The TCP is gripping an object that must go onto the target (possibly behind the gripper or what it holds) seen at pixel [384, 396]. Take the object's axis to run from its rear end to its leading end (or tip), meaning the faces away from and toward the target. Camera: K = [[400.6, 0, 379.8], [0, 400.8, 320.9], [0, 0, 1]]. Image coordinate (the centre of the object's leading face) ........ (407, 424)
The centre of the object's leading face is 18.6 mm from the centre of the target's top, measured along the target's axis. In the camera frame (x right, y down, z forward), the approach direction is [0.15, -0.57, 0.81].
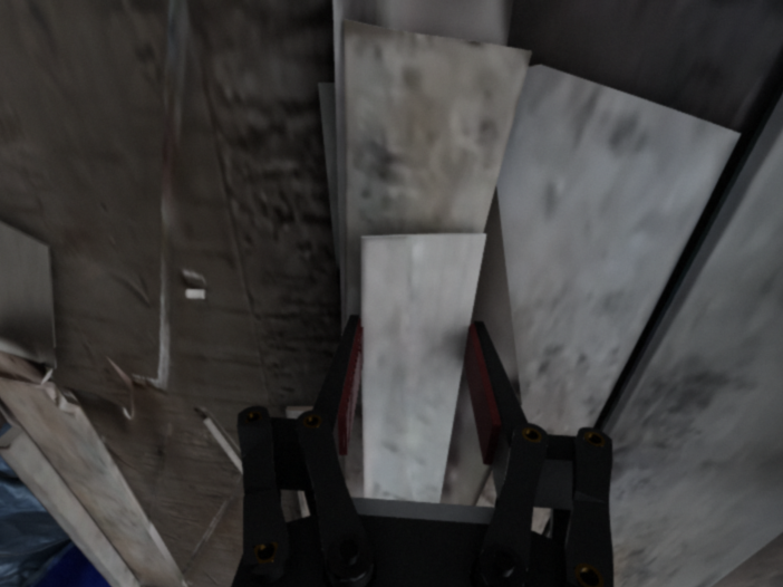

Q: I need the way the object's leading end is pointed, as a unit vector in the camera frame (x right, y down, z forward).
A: [-0.05, -0.48, 0.87]
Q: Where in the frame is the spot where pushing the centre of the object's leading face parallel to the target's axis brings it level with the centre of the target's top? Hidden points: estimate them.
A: (410, 400)
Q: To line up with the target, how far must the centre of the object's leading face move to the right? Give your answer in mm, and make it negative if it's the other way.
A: -16.2
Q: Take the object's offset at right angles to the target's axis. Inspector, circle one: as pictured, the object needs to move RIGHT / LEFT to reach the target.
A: Left
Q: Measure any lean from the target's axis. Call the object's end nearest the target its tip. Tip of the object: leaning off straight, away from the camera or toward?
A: Away
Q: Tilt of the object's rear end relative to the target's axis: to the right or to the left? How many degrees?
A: Right, 11°
